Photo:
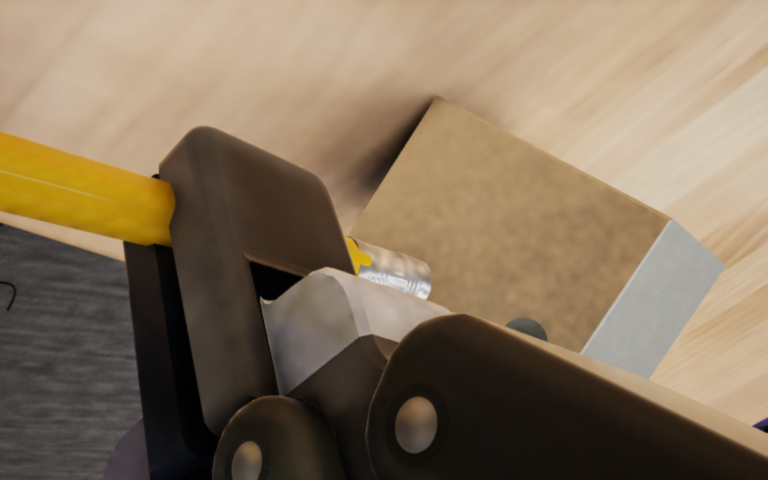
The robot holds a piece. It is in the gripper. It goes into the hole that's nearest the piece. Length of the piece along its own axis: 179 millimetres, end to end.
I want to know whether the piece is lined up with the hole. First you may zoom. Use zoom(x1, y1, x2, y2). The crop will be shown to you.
zoom(360, 190, 650, 480)
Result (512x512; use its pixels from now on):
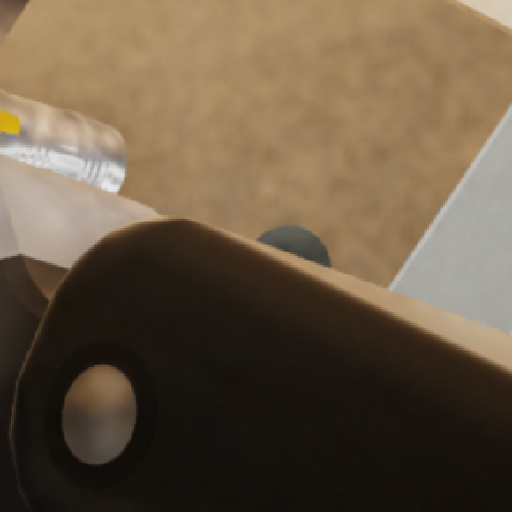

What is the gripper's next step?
Swing the piece's back end 7.1° toward the top of the picture, pivoting on its leading end. Move the piece 2 mm toward the bottom of the picture and 2 mm nearer to the camera. Then push it straight in.

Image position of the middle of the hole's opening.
(282, 277)

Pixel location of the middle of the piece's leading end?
(94, 167)

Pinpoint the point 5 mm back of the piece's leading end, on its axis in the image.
(55, 156)

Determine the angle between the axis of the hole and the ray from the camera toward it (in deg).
33.5°

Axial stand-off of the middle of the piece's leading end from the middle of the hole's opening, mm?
29 mm

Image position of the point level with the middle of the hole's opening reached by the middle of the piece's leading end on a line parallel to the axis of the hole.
(271, 253)

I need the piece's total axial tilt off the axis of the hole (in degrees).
7.1°
